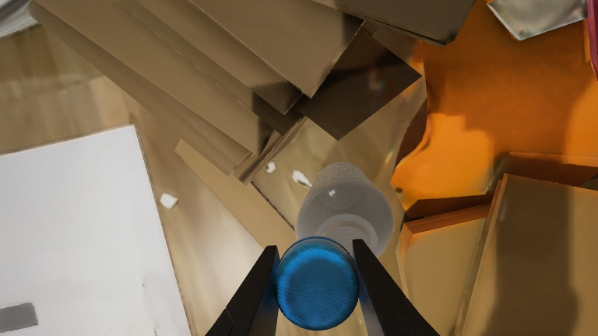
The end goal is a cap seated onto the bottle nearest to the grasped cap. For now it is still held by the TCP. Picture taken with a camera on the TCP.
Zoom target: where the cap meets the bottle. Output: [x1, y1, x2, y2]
[240, 166, 410, 336]
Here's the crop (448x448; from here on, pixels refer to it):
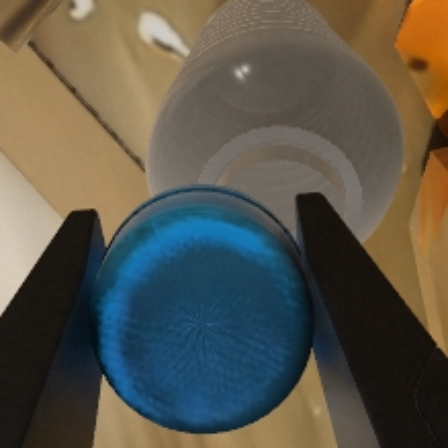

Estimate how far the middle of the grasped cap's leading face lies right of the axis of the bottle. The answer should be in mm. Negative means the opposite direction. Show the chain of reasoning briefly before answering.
Leading end at (203, 288), bottle at (279, 226)
Gap along the axis ≈ 32.6 mm
Pushed straight on, it lands at (205, 211)
Its miss has a component of 72.0 px left
Scale that way ≈ 5.3 px/mm
Offset = 72.0 / 5.3 = 13.6 mm
=> -13.6

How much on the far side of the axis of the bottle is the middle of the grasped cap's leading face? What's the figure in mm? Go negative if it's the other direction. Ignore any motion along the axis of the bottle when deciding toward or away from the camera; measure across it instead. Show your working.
Leading end at (203, 288), bottle at (279, 226)
Gap along the axis ≈ 32.6 mm
Pushed straight on, it lands at (205, 211)
Its miss has a component of 19.5 px closer to the camera
Scale that way ≈ 5.07 px/mm
Offset = 19.5 / 5.07 = 3.8 mm
=> -3.8

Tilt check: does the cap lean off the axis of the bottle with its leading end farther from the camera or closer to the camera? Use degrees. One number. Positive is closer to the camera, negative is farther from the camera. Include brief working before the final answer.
If it were straight, the cap would be seen about 25° from end-on
It's seen about 16° from end-on
Its tail end leans 25 - 16 = 9° closer to the camera, so its leading end points farther from the camera
=> -9
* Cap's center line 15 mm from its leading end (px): (201, 320)
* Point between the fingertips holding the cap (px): (187, 225)
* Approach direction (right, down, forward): [0.07, -0.13, 0.99]
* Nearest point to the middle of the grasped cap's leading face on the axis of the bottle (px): (294, 307)
